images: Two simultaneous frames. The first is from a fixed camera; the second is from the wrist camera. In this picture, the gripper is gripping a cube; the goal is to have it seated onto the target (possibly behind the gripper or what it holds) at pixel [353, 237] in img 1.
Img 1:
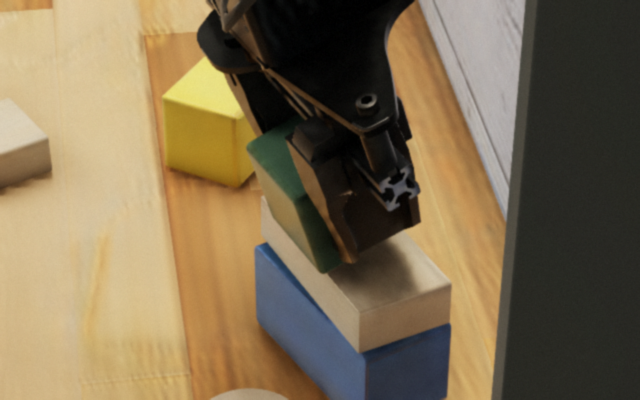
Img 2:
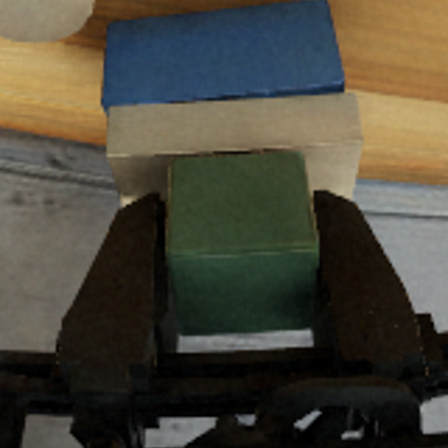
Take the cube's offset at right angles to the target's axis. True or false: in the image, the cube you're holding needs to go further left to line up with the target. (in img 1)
False

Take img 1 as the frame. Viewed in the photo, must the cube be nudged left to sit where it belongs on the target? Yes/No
No

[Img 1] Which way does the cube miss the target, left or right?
left

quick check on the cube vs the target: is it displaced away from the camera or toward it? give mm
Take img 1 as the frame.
toward the camera, 2 mm

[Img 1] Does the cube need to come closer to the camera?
No.

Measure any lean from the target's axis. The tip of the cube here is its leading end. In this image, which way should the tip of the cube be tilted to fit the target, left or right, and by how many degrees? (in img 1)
Left, 15.2 degrees

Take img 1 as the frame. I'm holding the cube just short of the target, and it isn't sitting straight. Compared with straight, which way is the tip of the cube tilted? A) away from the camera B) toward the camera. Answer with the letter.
A
